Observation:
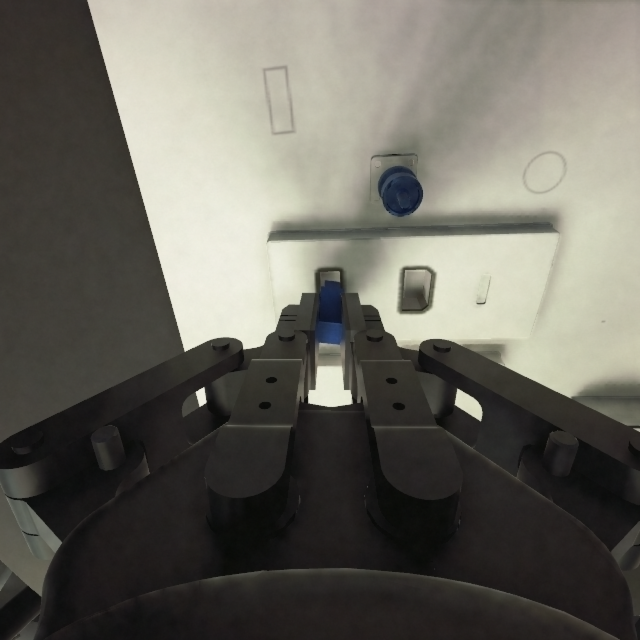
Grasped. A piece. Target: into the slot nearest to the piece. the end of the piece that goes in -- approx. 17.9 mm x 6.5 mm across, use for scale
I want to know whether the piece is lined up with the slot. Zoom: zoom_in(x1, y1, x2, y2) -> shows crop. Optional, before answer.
zoom_in(290, 260, 390, 360)
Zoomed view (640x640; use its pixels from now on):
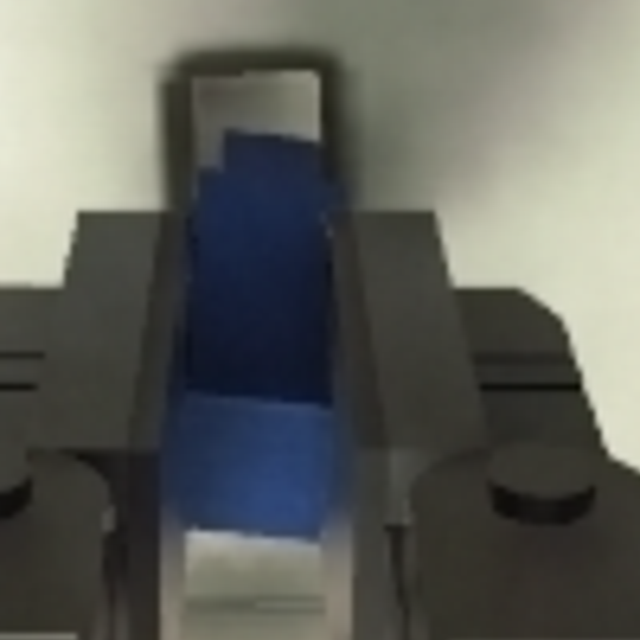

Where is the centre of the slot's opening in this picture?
(259, 209)

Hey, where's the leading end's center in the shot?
(258, 252)

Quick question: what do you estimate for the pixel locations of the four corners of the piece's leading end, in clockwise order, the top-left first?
(222, 128), (319, 136), (291, 369), (199, 361)

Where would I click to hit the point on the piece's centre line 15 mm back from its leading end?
(257, 369)

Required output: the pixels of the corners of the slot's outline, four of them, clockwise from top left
(191, 78), (322, 76), (323, 332), (200, 334)

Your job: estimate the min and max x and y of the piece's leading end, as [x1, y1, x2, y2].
[199, 128, 319, 369]

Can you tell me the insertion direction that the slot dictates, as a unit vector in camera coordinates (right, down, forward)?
[0.03, -0.54, 0.84]

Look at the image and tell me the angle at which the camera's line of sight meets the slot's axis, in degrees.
28

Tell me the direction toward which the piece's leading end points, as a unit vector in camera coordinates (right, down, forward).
[0.03, -0.53, 0.85]

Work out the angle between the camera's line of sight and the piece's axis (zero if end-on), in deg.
29

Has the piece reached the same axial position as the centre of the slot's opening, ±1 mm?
No

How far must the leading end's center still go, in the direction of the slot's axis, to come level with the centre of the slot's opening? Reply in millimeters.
3.2 mm

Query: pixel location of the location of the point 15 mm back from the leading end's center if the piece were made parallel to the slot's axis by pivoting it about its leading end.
(257, 371)

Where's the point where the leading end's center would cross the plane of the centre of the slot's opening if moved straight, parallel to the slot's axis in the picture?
(258, 228)

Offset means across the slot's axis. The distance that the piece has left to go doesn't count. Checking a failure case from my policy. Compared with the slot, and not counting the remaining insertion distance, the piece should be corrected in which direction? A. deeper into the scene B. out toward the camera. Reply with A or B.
B

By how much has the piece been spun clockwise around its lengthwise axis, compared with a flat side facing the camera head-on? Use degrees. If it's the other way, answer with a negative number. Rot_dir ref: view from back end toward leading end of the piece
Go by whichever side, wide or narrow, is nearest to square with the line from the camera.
5

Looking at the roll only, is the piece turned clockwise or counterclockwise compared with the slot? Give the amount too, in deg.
6 degrees clockwise

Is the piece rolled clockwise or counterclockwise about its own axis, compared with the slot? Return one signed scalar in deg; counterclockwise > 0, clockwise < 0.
-6

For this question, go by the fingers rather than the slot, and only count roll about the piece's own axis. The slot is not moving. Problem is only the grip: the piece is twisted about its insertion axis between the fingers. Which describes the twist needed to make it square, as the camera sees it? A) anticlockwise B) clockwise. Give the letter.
A

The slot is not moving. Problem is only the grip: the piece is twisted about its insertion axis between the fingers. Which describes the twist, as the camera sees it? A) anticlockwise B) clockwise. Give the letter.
B
